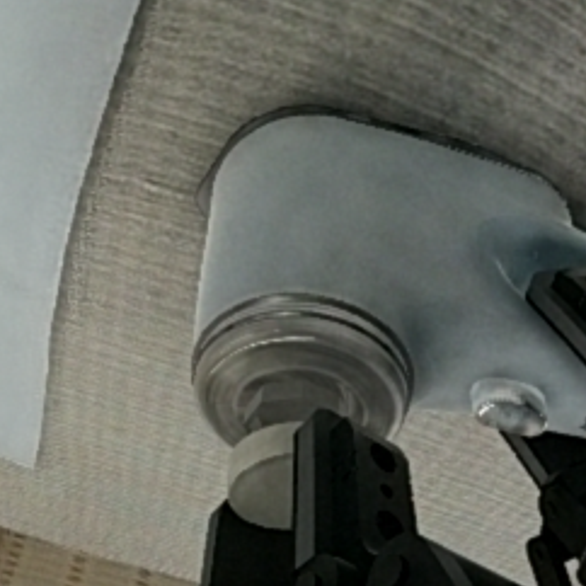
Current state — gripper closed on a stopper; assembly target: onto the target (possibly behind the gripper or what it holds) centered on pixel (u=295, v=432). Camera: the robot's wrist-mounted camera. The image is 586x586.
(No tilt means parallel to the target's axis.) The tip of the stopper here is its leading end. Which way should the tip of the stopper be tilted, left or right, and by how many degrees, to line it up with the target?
Right, 11.3 degrees
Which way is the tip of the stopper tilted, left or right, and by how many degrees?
Left, 11.3 degrees
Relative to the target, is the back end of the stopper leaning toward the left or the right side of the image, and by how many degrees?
Toward the right side, 11.3 degrees
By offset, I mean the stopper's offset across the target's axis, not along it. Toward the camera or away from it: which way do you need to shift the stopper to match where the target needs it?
Toward
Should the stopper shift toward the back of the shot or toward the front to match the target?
Toward the front
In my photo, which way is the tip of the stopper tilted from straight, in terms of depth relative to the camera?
Away from the camera
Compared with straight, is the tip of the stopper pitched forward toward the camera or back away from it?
The tip is pitched back away from the camera.
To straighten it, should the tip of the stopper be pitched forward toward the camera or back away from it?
The tip should be pitched forward toward the camera.
